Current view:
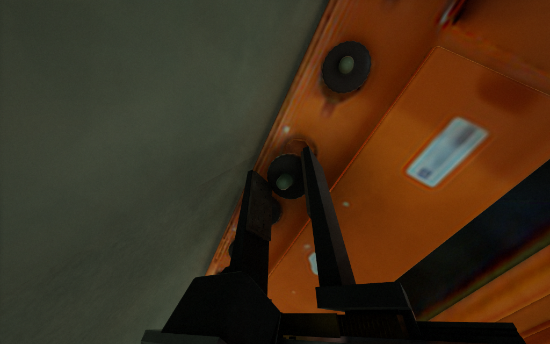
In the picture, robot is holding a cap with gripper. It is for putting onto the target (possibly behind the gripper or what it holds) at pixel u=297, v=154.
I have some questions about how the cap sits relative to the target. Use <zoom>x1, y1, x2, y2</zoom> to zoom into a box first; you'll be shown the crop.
<zoom>240, 100, 350, 210</zoom>
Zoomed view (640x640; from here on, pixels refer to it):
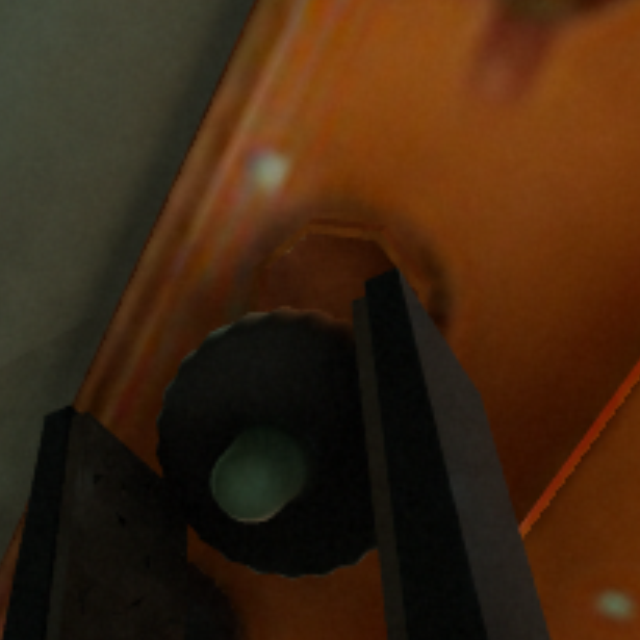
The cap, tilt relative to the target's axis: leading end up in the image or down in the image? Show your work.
Leading end at (297, 435)
20 mm back along its center line: (252, 480)
If it were straight, that would be at (259, 489)
The difference has a component of 8.5 px up in the image
At about 7.77 px/mm, that's 8.5 / 7.77 = 1.1 mm
Its tail end leans asin(1.1 / 20) = 3° that way, so its leading end points down in the image
Answer: down
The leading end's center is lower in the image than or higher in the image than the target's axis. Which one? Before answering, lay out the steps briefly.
Leading end at (297, 435), target at (333, 315)
Gap along the axis ≈ 33.2 mm
Pushed straight on, it lands at (342, 370)
Its miss has a component of 54.3 px down in the image
Scale that way ≈ 5.93 px/mm
Offset = 54.3 / 5.93 = 9.2 mm
Answer: lower
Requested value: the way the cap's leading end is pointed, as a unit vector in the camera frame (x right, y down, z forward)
[0.35, -0.25, 0.90]
